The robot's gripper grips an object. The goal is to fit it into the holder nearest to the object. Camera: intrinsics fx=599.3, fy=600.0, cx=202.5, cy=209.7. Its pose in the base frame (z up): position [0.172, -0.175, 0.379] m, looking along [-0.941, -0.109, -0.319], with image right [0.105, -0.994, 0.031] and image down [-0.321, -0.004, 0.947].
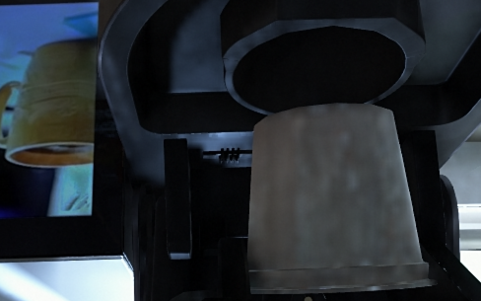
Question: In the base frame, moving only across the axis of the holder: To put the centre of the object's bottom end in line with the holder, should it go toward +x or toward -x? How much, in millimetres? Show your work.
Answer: Move to the right ≈ -0.2 mm, along [0.33, -0.94, 0.00]
Move further from the camera ≈ -0.9 mm, along [-0.94, -0.33, 0.00]
x: -0.2 × 0.33 + -0.9 × -0.94 = 0.8 mm
Answer: +x, 0.8 mm
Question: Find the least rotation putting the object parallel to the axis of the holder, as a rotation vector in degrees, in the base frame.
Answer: [-2, 13, 0]
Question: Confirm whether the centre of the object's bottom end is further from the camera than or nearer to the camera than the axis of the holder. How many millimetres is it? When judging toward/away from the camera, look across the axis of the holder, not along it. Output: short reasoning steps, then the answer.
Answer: Leading end at [322, 120], holder at [317, 75]
Gap along the axis ≈ 13.3 mm
Pushed straight in, it lands at [318, 76]
Its miss has a component of 1.7 px further from the camera
Scale that way ≈ 1.88 px/mm
Offset = 1.7 / 1.88 = 0.9 mm
Answer: further, 0.9 mm
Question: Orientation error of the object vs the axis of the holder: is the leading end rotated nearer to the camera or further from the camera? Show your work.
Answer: If it were straight, the object would be seen about 64° from end-on
It's seen about 77° from end-on
Its tail end leans 77 - 64 = 13° further from the camera, so its leading end points nearer to the camera
Answer: nearer
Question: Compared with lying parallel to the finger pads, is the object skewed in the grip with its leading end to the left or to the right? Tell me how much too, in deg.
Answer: left, 3°
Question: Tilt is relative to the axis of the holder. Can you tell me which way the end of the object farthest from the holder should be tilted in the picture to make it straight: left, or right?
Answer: Right
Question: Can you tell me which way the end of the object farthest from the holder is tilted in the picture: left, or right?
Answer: Left
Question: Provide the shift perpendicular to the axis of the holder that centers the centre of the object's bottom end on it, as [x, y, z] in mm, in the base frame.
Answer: [0.8, 0.5, 0.0]
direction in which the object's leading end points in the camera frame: [-0.05, -0.99, 0.09]
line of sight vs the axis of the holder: 60°
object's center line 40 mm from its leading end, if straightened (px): [338, 266]
